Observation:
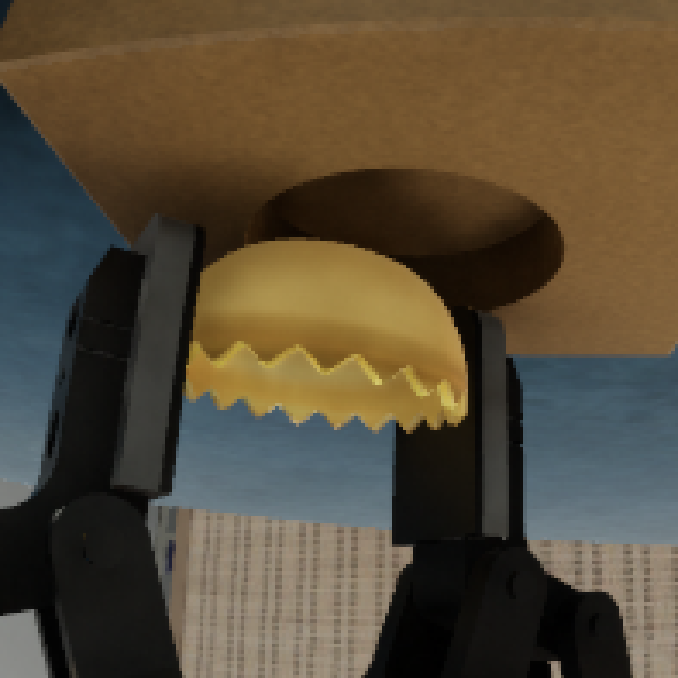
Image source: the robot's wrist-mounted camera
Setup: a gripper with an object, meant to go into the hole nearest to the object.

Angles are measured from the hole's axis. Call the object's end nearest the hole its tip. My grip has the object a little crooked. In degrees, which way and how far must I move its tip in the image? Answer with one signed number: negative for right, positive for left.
3°
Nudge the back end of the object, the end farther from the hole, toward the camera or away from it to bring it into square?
Toward the camera
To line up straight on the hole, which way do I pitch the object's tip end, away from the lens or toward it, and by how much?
Away from the lens, 6°
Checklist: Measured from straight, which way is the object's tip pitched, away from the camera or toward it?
The tip is pitched 6° toward the camera.
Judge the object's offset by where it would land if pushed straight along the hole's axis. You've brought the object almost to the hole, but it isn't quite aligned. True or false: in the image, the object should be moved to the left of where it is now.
False
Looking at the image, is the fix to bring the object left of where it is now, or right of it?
The fix is to bring it right.
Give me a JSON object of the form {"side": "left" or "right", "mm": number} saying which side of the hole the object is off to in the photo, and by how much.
{"side": "left", "mm": 12}
